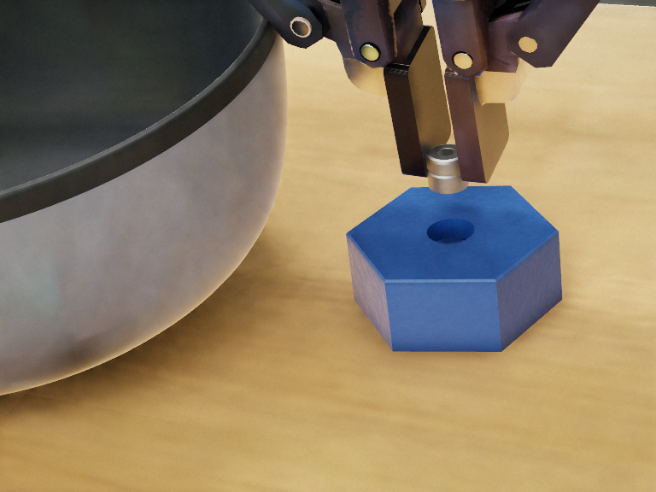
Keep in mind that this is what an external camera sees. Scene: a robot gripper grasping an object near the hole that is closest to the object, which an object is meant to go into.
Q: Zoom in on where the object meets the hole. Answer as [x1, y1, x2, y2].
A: [370, 110, 540, 280]
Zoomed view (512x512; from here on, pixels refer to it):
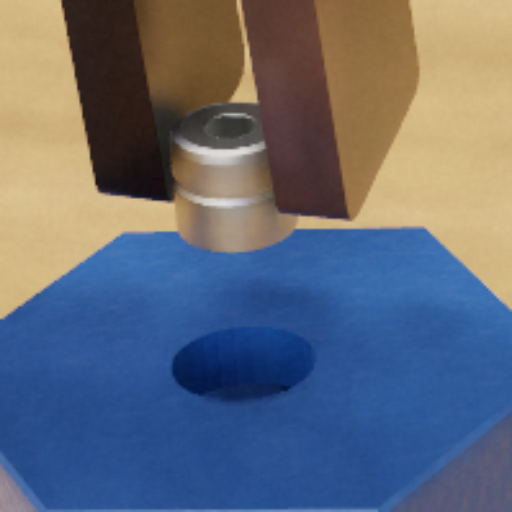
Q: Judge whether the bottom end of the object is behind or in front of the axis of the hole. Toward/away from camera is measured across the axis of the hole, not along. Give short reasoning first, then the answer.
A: Leading end at [237, 225], hole at [243, 363]
Gap along the axis ≈ 12.5 mm
Pushed straight in, it lands at [248, 344]
Its miss has a component of 18.0 px away from the viewer
Scale that way ≈ 5.47 px/mm
Offset = 18.0 / 5.47 = 3.3 mm
Answer: Behind
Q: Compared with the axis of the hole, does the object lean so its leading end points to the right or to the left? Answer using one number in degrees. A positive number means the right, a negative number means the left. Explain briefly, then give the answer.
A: Leading end at [237, 225]
10 mm back along its center line: [230, 127]
If it were straight, that would be at [228, 127]
The difference has a component of 1.6 px to the right
At about 11.2 px/mm, that's 1.6 / 11.2 = 0.1 mm
Its back end leans asin(0.1 / 10) = 1° that way, so its leading end points to the left
Answer: -1
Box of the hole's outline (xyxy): [171, 326, 315, 400]
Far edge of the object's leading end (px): [235, 196]
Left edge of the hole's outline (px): [170, 369]
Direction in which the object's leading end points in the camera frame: [0.10, 0.86, 0.50]
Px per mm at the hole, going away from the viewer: 5.5
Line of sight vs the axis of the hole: 60°
